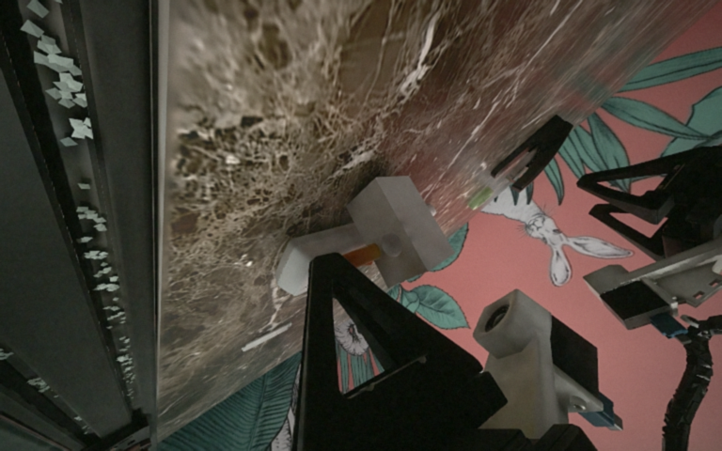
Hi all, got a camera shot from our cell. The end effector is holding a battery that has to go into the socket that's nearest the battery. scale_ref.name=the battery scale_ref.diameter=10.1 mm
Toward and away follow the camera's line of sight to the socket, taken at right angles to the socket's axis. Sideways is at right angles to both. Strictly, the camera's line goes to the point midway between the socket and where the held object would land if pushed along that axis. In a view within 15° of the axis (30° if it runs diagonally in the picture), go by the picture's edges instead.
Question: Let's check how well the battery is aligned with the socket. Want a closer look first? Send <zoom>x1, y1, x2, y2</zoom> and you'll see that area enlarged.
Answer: <zoom>320, 200, 420, 300</zoom>
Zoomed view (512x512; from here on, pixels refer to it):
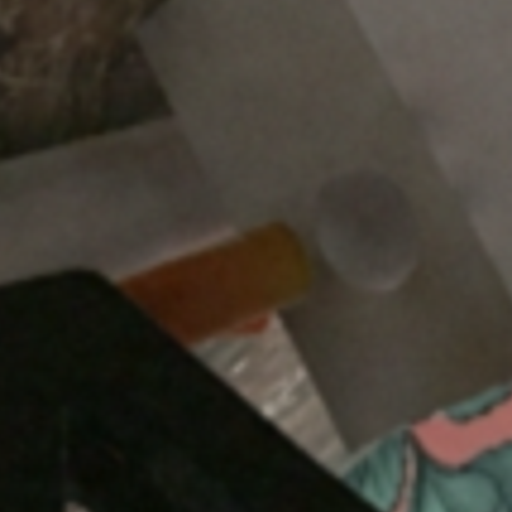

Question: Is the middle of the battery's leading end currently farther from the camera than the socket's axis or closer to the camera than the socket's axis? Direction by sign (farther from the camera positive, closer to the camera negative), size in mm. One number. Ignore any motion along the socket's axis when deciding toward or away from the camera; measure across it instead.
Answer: 10.3

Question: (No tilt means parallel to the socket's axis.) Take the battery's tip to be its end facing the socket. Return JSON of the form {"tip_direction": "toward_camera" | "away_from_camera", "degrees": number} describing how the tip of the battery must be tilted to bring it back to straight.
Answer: {"tip_direction": "away_from_camera", "degrees": 14.2}

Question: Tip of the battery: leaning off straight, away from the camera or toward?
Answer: Toward

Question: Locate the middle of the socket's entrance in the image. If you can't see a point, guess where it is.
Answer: [364, 228]

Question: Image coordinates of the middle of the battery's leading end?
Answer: [294, 256]

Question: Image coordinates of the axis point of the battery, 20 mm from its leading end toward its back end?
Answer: [155, 313]

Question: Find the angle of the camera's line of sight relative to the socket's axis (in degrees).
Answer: 39.0°

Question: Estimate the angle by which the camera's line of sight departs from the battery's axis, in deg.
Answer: 56.8°

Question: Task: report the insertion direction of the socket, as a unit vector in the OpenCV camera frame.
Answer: [0.68, -0.18, 0.71]

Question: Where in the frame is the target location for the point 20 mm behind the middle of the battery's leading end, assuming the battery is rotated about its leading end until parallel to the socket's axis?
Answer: [178, 303]

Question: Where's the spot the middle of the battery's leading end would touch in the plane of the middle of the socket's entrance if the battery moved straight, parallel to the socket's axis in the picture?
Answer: [303, 252]
